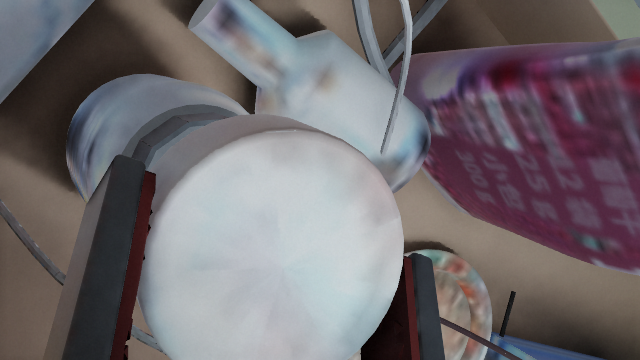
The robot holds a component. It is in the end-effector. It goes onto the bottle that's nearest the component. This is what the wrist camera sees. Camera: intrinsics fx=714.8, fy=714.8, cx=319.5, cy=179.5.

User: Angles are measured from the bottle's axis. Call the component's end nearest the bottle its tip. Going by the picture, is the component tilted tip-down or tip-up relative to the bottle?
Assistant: tip-up
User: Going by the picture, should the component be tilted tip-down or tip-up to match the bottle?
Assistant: tip-down
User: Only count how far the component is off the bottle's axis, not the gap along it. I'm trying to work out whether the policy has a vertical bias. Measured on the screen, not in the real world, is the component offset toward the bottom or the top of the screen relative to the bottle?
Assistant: Top
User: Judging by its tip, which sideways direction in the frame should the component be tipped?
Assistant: Left
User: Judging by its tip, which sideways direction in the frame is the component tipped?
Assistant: Right
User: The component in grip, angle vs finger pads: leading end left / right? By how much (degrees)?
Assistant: Left, 1°
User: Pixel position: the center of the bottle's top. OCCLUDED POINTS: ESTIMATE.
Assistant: (215, 198)
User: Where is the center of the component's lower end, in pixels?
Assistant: (251, 235)
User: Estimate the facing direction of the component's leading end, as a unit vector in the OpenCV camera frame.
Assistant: [-0.37, -0.22, 0.90]
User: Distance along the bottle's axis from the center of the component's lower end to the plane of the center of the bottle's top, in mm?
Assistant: 52.2 mm
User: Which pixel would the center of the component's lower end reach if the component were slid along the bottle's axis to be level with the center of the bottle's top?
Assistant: (186, 187)
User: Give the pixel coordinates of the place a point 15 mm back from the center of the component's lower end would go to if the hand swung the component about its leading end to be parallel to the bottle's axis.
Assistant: (278, 255)
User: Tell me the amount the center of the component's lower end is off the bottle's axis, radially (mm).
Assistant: 8.9 mm
